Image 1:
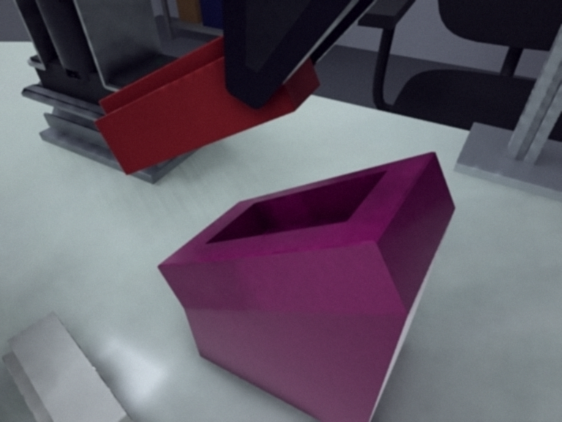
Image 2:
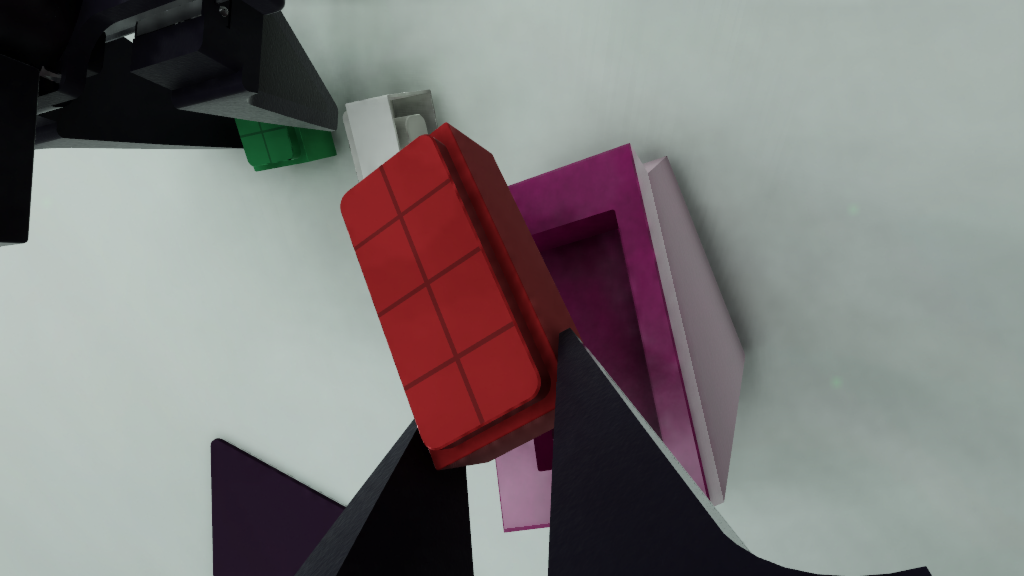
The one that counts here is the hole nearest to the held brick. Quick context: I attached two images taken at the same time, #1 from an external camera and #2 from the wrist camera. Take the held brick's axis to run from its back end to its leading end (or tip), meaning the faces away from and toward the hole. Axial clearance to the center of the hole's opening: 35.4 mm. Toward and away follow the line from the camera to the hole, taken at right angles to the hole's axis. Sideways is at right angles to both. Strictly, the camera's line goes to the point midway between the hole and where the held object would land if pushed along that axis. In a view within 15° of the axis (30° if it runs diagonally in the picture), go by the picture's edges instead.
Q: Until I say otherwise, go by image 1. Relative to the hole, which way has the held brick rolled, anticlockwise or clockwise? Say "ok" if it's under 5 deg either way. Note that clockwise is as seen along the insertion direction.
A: Anticlockwise
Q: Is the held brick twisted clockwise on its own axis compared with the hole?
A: No
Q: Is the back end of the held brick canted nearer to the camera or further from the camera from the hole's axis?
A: Nearer
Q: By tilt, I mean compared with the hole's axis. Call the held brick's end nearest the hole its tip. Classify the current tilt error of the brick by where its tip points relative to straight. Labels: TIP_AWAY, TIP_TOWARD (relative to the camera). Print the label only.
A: TIP_AWAY
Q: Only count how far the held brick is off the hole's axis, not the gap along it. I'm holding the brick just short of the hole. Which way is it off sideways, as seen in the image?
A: Left.
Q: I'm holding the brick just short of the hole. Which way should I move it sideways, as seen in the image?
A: Right.
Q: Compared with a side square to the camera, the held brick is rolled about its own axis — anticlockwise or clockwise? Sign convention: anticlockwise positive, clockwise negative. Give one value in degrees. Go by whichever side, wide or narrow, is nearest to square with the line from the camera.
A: -31
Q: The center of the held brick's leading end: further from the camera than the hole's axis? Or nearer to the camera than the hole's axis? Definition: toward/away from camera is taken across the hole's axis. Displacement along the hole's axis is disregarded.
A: Nearer
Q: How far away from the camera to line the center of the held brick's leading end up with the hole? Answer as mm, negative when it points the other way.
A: +3
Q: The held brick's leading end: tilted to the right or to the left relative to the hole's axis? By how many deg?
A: Left, 1 deg
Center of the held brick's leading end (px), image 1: [222, 130]
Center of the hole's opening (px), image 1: [289, 209]
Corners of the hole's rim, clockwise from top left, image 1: [204, 244], [254, 202], [388, 170], [346, 221]
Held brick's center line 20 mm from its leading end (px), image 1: [193, 71]
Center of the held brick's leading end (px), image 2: [488, 300]
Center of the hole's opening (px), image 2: [577, 336]
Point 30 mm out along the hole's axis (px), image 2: [532, 313]
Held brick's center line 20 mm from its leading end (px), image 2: [439, 286]
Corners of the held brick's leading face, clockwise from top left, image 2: [392, 223], [491, 152], [610, 398], [485, 463]
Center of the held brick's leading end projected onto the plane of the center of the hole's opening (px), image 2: [548, 330]
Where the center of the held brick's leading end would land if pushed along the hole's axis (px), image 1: [270, 222]
